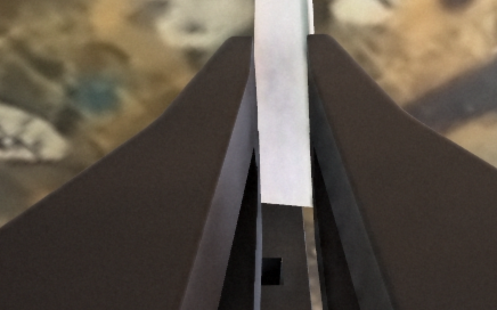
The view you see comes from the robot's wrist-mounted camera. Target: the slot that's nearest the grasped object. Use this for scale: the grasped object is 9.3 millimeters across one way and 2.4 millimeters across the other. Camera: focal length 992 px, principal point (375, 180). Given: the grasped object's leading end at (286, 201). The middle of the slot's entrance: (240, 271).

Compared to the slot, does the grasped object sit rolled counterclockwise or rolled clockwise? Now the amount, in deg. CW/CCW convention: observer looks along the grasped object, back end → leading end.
clockwise, 19°

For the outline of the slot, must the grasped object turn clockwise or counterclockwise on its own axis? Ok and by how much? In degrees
counterclockwise, 19°

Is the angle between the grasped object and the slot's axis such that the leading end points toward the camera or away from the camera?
toward

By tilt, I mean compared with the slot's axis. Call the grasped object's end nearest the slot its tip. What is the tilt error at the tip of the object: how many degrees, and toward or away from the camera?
13° toward the camera

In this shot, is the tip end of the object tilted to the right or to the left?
It's tilted to the right.

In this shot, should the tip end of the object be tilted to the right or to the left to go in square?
It should be tilted to the left.

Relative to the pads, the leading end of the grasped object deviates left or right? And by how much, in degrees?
left, 1°

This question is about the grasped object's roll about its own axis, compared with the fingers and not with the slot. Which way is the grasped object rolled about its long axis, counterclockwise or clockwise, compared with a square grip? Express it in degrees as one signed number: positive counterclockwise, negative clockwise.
-16

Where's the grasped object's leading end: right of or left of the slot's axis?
right

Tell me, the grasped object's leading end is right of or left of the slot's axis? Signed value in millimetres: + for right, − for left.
5.8

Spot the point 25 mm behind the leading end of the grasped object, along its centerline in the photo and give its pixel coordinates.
(283, 28)

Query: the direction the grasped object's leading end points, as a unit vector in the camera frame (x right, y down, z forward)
[-0.03, 0.87, 0.50]

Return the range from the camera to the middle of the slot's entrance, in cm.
14.7 cm

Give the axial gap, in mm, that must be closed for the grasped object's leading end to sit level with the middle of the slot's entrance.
15.1 mm

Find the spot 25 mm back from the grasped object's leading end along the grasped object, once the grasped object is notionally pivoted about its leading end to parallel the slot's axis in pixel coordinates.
(299, 50)

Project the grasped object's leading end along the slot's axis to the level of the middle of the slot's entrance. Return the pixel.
(280, 275)
